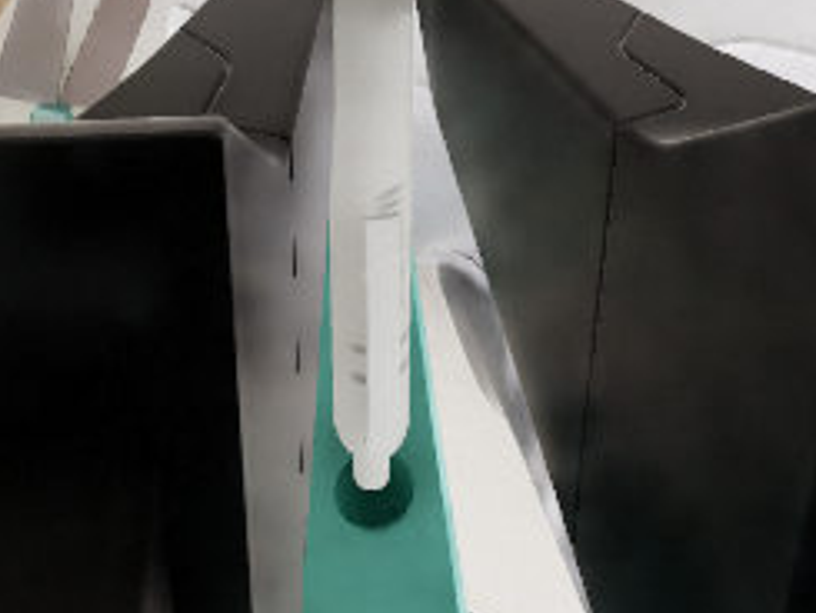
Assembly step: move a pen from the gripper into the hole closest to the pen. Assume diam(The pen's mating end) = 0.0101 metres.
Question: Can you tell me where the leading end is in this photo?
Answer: (371, 476)
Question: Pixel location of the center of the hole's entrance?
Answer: (373, 488)
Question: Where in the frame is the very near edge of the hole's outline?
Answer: (383, 527)
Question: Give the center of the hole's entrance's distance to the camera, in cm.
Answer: 17.3 cm
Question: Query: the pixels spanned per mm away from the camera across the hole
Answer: 6.6
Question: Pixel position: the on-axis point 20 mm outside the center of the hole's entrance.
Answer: (348, 383)
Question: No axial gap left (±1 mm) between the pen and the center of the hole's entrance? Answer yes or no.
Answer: No
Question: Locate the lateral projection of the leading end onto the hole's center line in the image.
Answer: (368, 464)
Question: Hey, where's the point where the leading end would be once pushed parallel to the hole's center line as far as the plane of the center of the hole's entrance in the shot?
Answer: (377, 500)
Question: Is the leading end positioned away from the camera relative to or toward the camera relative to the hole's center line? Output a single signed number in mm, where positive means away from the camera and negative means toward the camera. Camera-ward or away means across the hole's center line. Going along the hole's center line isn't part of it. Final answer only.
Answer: -1.9
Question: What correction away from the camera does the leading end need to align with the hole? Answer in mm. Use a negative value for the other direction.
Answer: 1.9
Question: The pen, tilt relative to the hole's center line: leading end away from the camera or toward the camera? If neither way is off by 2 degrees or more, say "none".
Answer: Away
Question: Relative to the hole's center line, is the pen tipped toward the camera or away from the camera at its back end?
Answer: Toward
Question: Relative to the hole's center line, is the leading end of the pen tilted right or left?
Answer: Left
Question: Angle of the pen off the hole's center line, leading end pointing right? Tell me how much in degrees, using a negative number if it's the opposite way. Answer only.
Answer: -10
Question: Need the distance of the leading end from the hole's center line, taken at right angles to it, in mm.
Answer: 1.9 mm
